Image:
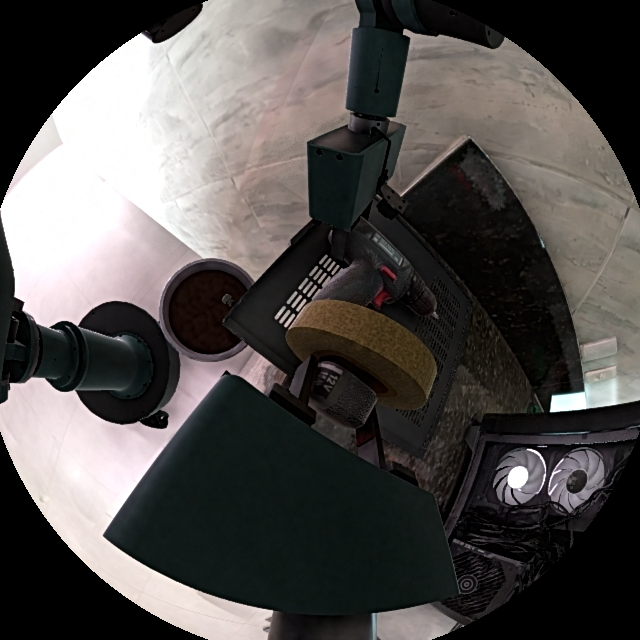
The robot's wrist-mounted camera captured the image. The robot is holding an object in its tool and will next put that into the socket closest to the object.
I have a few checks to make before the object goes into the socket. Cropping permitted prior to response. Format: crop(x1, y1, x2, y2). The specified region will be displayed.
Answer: crop(290, 310, 440, 460)
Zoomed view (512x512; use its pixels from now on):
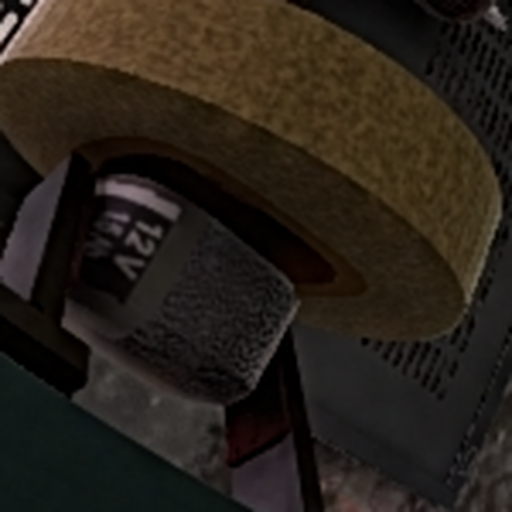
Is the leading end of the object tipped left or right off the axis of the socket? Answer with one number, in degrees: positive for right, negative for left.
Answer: 2.6
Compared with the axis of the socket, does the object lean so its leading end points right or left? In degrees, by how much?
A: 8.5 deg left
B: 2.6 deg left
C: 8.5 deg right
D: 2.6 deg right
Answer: D
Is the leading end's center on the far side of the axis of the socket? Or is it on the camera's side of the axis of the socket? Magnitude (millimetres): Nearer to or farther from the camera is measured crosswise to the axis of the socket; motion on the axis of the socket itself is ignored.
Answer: Hard to tell from this view: probably between 2.0 mm to the camera's side and 10.0 mm to the far side. A closer look or another angle would help.
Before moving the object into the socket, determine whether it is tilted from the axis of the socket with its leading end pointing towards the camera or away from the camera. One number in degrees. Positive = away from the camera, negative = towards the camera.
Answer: 1.9
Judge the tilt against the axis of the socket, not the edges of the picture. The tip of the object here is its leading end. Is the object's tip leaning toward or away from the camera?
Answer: It's leaning away from the camera.
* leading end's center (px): (187, 241)
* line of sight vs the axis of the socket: 73.8 deg
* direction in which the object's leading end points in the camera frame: [0.53, -0.73, 0.43]
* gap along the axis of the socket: 5.1 mm
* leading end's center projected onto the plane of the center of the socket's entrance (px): (197, 223)
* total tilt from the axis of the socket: 3.3 deg
